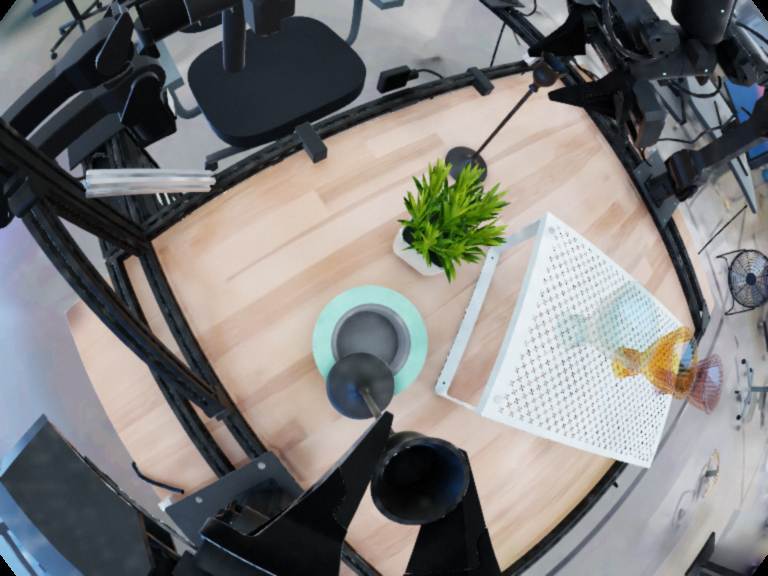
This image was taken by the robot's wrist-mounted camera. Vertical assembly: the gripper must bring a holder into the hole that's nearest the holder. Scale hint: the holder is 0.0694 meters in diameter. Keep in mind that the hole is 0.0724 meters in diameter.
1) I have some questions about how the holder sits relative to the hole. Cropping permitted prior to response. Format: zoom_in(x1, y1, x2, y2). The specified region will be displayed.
zoom_in(190, 220, 480, 510)
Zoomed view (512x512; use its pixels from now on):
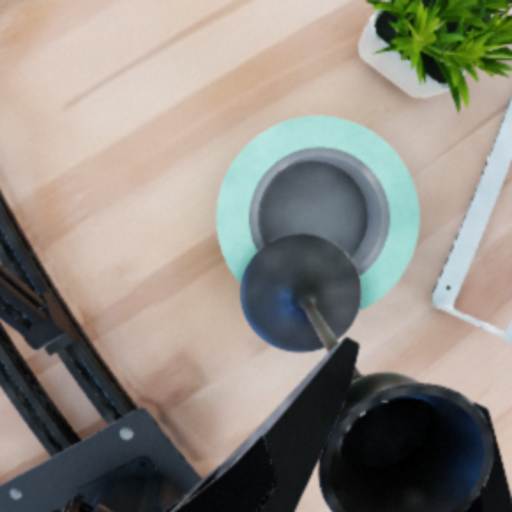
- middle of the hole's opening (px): [320, 218]
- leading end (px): [300, 293]
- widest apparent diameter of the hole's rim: 124 px
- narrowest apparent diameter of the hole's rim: 123 px
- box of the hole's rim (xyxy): [258, 156, 381, 279]
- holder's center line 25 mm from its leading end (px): [304, 299]
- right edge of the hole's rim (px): [381, 217]
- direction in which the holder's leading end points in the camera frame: [-0.16, 0.16, 0.98]

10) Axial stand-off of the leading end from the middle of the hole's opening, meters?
Can't tell exactly when looking along the axis: roughly 0.000 to 0.025 m. A side view would settle it.
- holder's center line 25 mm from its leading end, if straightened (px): [306, 300]
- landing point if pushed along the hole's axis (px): [300, 292]

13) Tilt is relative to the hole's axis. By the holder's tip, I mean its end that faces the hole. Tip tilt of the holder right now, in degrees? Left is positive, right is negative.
-2°

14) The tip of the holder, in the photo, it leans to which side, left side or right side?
right

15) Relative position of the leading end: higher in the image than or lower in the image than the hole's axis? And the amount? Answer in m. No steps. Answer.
0.043 m lower

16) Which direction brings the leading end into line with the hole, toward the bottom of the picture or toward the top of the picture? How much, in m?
0.043 m up
